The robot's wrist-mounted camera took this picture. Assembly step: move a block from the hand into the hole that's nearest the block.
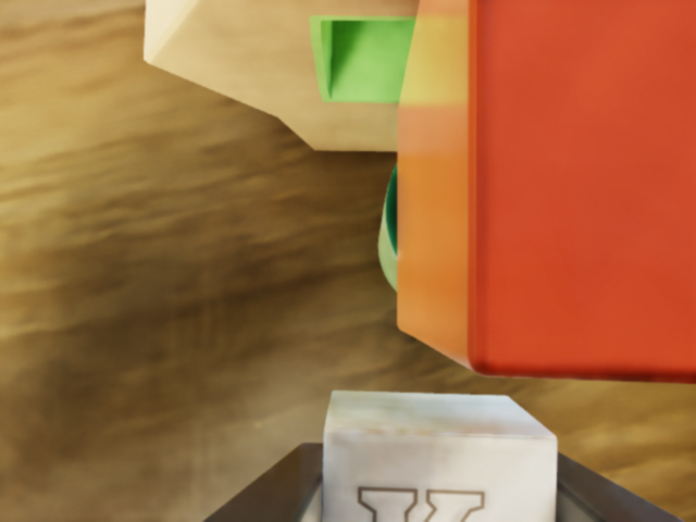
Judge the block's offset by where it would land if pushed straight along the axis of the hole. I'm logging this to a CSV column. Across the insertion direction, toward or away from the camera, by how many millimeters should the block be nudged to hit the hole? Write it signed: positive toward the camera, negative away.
8.8
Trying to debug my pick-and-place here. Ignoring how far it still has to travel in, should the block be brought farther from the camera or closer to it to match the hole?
Closer
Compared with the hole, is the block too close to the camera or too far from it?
Too far
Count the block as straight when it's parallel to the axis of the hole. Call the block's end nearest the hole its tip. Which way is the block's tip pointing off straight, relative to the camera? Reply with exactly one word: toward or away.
toward
